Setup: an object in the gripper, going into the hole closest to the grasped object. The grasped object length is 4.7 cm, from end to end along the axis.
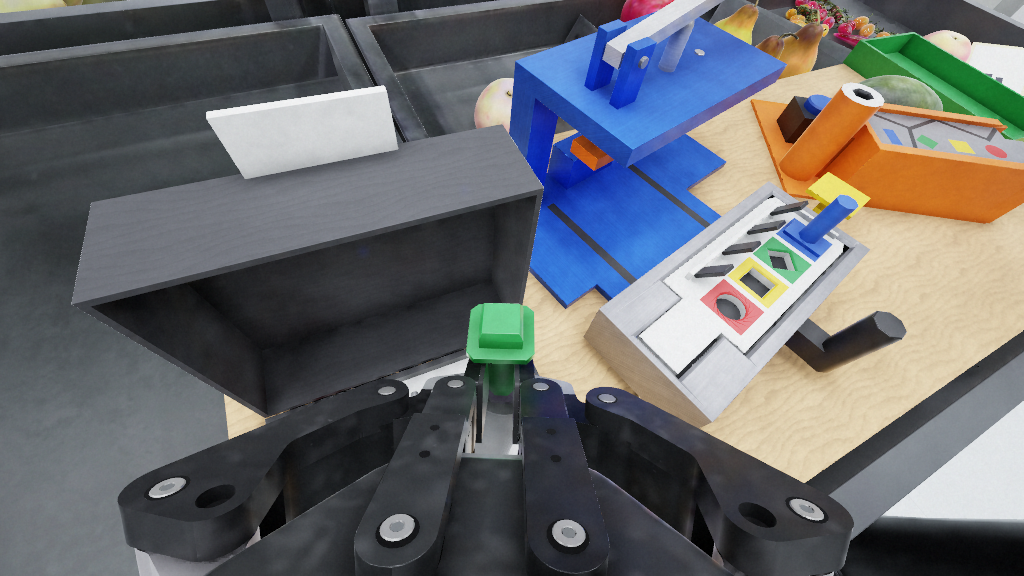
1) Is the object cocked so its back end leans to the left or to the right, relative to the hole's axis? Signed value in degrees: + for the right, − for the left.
-8

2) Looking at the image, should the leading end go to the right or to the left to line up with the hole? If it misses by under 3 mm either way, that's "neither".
neither

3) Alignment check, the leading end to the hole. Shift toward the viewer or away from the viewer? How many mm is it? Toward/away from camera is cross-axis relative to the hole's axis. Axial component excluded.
0.2 mm away

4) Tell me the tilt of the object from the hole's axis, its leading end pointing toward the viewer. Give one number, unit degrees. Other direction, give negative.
-11

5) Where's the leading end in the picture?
[501, 381]

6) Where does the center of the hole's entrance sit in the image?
[501, 384]

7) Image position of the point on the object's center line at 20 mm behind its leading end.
[501, 357]

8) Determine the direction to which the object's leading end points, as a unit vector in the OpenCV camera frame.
[-0.02, 0.65, 0.76]

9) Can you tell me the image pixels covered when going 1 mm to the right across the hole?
2.3

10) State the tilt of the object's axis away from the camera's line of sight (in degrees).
27

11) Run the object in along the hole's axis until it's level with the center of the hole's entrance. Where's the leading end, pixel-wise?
[500, 384]

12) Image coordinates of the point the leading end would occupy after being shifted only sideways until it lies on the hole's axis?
[502, 381]

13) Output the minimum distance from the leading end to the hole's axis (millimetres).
0.3

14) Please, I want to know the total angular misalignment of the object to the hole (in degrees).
14
